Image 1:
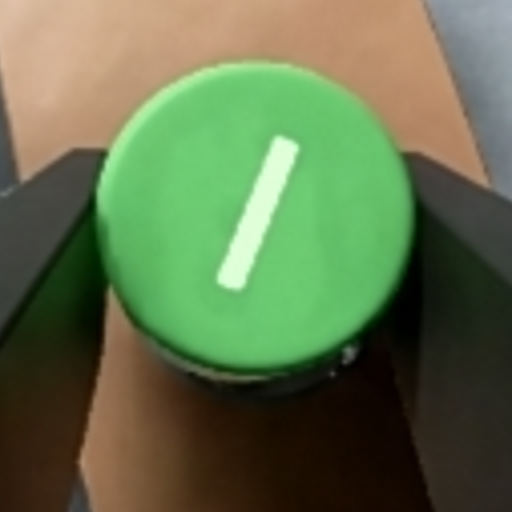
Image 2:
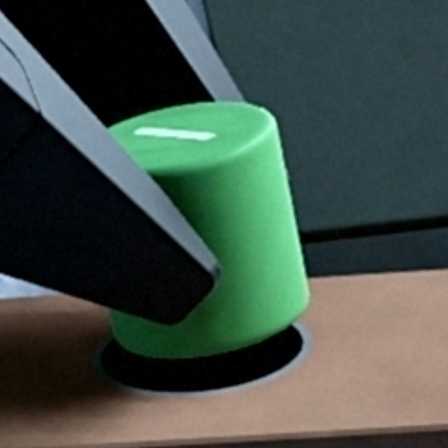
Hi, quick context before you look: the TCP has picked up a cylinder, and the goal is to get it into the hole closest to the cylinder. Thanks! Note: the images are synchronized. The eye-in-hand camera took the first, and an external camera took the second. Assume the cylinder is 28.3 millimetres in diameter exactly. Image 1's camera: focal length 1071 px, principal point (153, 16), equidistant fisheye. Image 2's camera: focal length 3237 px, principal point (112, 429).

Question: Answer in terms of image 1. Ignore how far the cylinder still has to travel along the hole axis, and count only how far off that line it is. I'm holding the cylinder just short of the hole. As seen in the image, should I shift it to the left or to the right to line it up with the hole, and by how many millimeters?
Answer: To the right, 2.9 mm
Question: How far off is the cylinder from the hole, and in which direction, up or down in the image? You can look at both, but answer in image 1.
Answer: 1.1 mm up
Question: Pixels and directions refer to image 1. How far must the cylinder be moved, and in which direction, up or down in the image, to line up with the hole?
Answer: 1.1 mm down
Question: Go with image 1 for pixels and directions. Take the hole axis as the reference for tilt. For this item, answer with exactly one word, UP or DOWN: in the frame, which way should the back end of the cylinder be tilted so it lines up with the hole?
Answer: UP
